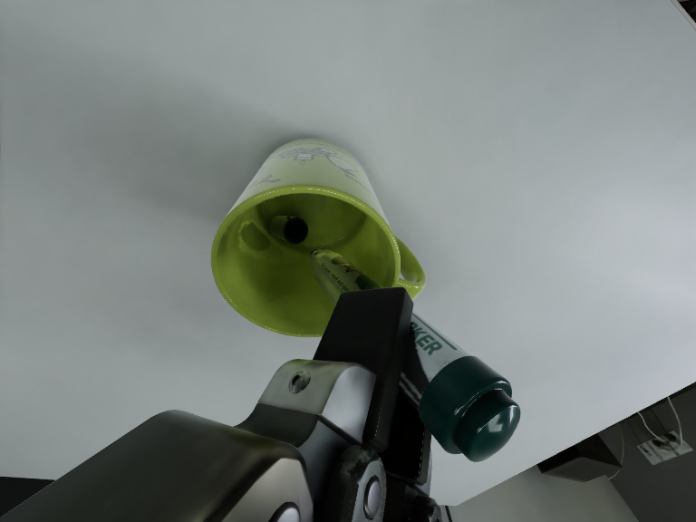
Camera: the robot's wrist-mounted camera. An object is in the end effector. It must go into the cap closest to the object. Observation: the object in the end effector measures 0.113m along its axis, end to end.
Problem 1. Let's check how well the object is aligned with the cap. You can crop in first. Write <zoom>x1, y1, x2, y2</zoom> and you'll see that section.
<zoom>240, 170, 370, 300</zoom>
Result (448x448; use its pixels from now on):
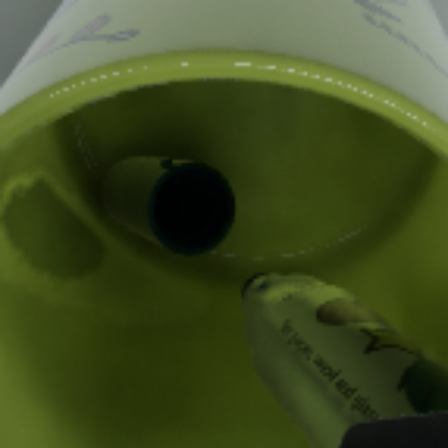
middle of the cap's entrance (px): (192, 209)
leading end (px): (254, 286)
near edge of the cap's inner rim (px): (156, 195)
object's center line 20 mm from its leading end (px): (300, 331)
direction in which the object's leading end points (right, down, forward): [-0.42, -0.34, 0.84]
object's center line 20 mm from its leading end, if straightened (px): (320, 313)
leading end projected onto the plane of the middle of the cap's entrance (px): (166, 250)
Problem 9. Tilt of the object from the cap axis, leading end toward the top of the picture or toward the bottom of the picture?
up
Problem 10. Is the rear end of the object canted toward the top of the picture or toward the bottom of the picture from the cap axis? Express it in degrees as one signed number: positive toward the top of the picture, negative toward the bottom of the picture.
-10
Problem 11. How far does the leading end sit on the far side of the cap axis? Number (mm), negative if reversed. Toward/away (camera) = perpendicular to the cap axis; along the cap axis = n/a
-2.3
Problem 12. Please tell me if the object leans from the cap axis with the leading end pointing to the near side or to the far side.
far side
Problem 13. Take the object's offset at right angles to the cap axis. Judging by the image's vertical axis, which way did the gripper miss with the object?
Down
